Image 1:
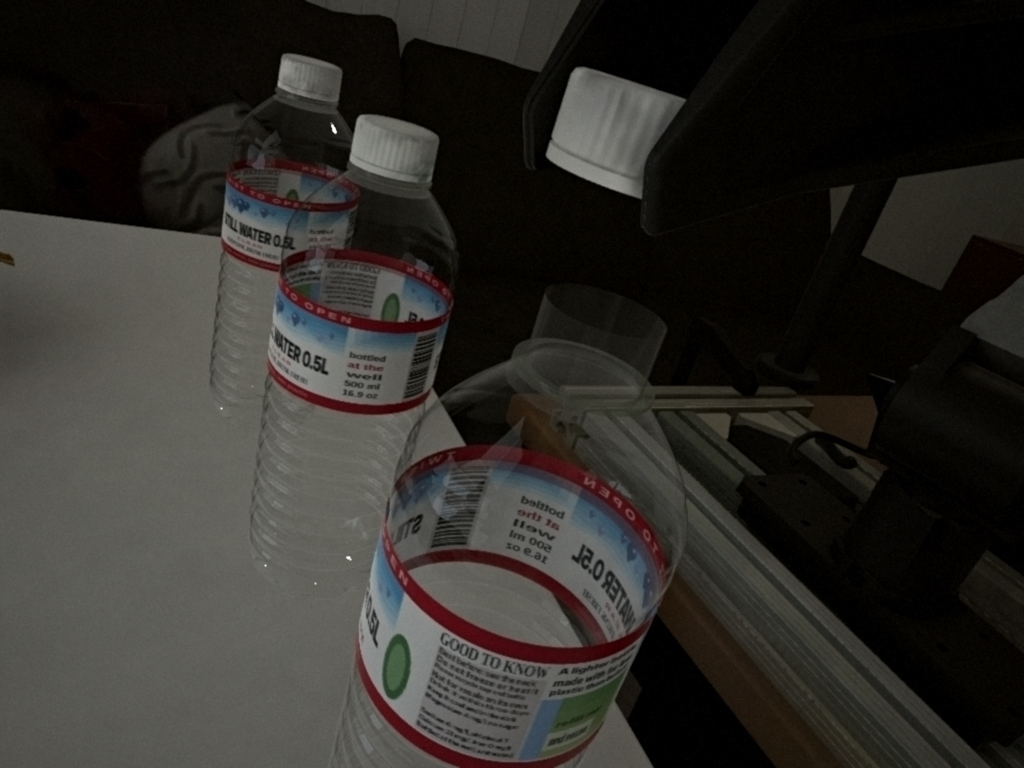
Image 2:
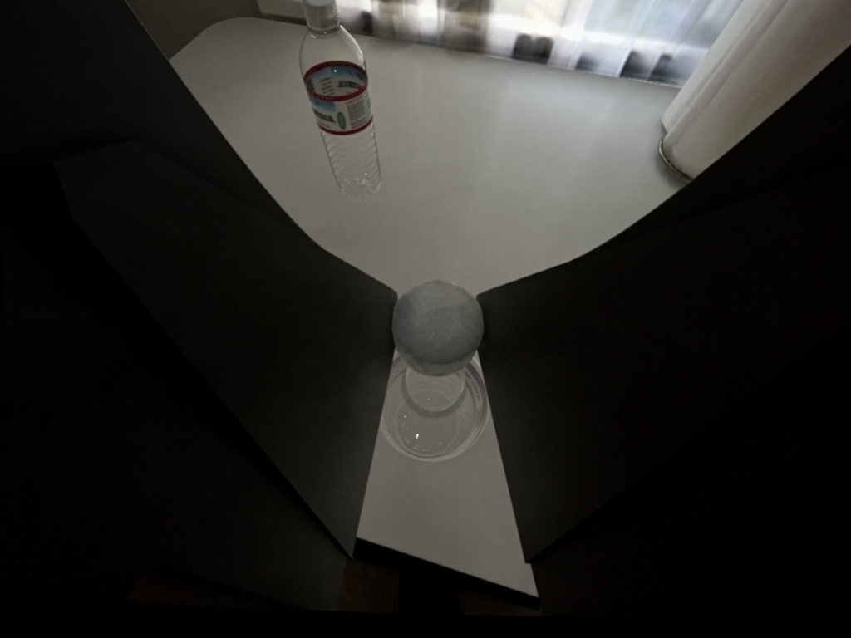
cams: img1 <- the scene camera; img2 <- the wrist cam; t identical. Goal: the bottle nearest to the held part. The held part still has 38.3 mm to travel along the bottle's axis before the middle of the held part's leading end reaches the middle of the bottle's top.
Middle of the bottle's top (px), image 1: (584, 370)
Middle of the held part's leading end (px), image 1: (626, 180)
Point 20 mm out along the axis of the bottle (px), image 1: (617, 278)
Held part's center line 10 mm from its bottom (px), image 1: (647, 120)
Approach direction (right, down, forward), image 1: [-0.27, 0.86, 0.43]
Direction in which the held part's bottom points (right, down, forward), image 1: [-0.28, 0.86, 0.43]
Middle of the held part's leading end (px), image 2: (436, 336)
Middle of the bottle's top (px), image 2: (434, 383)
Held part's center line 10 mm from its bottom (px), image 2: (437, 324)
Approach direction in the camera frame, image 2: [-0.02, 0.41, 0.91]
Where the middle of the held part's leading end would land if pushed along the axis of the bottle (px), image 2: (432, 366)
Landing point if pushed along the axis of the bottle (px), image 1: (559, 376)
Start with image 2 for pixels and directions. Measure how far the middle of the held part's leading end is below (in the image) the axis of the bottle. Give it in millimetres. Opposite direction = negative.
-7.9
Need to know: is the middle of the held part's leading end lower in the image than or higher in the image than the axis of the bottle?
Higher
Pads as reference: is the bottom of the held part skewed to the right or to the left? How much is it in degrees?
0°
